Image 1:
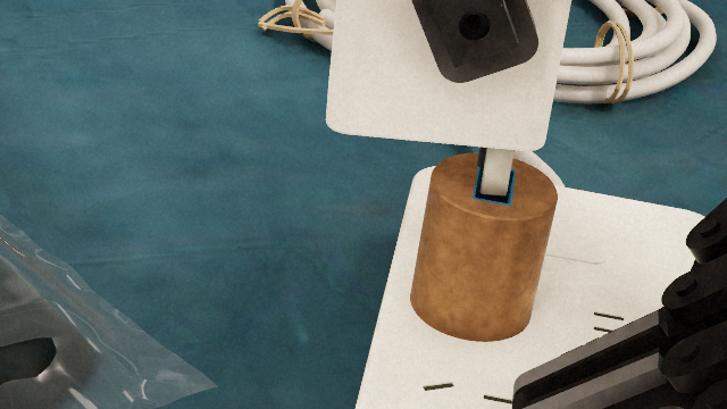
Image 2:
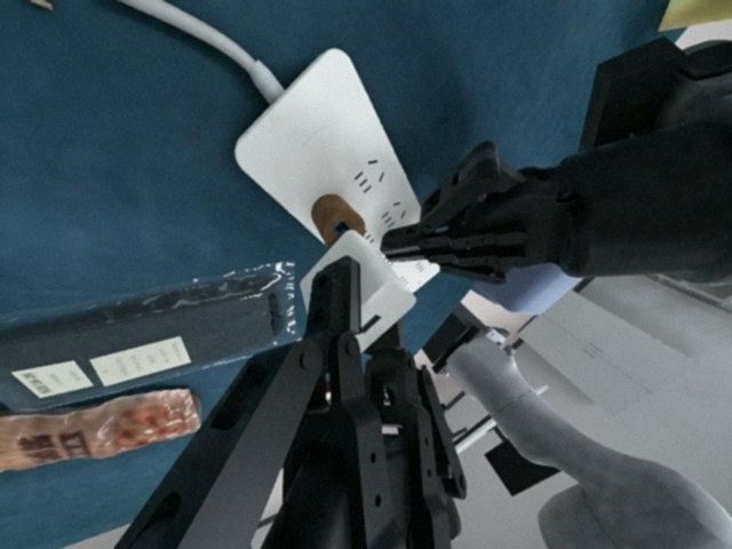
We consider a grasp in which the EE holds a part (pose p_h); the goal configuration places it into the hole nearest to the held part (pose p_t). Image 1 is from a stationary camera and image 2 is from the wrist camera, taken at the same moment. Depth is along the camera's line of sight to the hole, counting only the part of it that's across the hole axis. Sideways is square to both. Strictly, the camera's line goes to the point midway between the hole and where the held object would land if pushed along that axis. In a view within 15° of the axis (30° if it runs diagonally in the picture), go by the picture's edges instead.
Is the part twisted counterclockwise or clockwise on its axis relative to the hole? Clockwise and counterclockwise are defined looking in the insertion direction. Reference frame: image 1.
Counterclockwise
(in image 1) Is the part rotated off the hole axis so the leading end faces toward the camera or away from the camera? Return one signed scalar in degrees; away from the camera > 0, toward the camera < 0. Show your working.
If it were straight, the part would be seen about 61° from end-on
It's seen about 61° from end-on
Its rear end leans 61 - 61 = 0°
Answer: 0
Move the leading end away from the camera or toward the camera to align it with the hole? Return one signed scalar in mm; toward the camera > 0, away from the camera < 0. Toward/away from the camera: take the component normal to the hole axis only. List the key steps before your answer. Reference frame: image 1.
Image 1: leading end at (491, 180), hole at (494, 184)
Image 2: leading end at (346, 237), hole at (345, 233)
Let g be the gap along the axis, d the offset away from image 1's camera, and s the offset to the right in image 1
s ≈ -0.9 mm
In image 1 it looks 0.7 mm out along the axis: 0.87 g + 0.49 d = 0.7
In image 2 it looks 3.1 mm out along the axis: 0.54 g - 0.84 d - 0.06 s = 3.1
Solving: g = 2.1 mm, d = -2.3 mm
Answer: -2.3
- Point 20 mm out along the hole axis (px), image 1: (509, 110)
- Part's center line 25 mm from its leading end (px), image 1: (506, 87)
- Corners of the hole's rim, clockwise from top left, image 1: (480, 165), (514, 171), (509, 204), (474, 197)
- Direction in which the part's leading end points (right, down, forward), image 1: [-0.10, 0.85, 0.52]
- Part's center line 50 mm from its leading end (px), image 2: (377, 283)
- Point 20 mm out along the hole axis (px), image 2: (355, 247)
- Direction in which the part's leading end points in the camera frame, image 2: [-0.38, -0.60, 0.70]
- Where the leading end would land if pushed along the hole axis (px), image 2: (345, 236)
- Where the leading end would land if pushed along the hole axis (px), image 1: (489, 188)
